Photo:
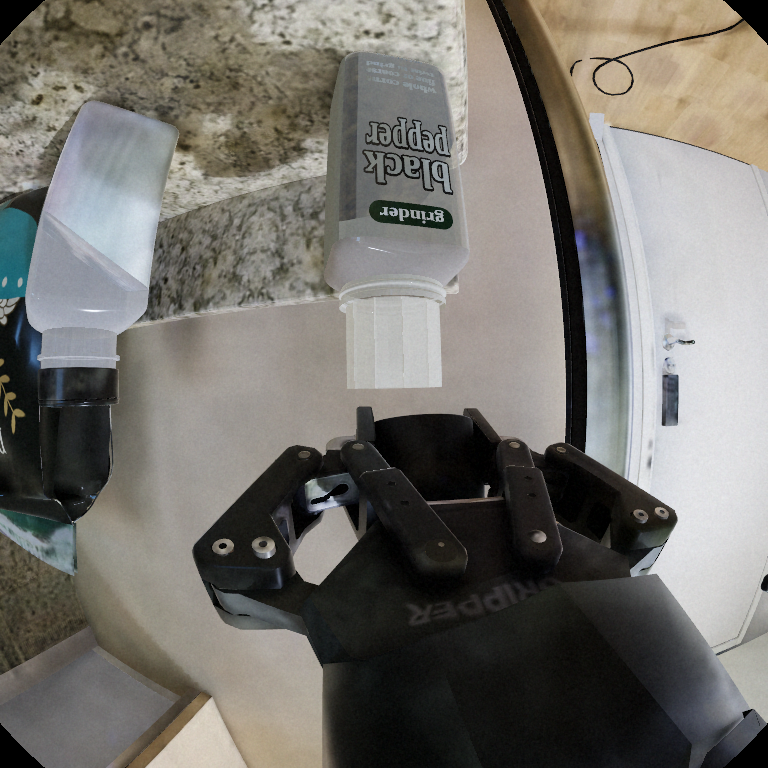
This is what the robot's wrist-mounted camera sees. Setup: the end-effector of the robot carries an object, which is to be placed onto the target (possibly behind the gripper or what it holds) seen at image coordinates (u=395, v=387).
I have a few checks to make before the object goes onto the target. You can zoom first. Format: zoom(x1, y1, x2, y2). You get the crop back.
zoom(310, 370, 530, 590)
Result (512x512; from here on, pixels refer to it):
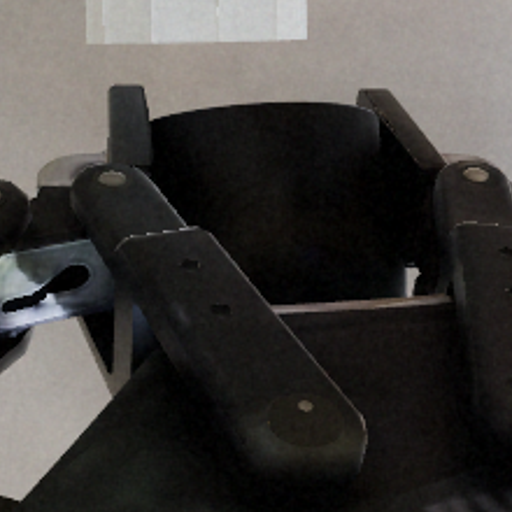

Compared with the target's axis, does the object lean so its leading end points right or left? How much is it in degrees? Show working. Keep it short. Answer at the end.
Leading end at [256, 124]
30 mm back along its center line: [265, 279]
If it were straight, that would be at [257, 272]
The difference has a component of 6.4 px right
At about 5.14 px/mm, that's 6.4 / 5.14 = 1.2 mm
Its tail end leans asin(1.2 / 30) = 2° that way, so its leading end points left
Answer: Left, 2°

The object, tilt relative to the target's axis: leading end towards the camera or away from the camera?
Away
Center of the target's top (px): [198, 41]
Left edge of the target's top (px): [88, 43]
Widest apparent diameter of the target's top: 220 px
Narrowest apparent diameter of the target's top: 3 px
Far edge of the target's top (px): [201, 40]
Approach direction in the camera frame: [-0.02, -1.00, 0.00]
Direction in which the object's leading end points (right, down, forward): [-0.04, -0.96, 0.27]
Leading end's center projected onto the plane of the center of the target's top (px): [255, 40]
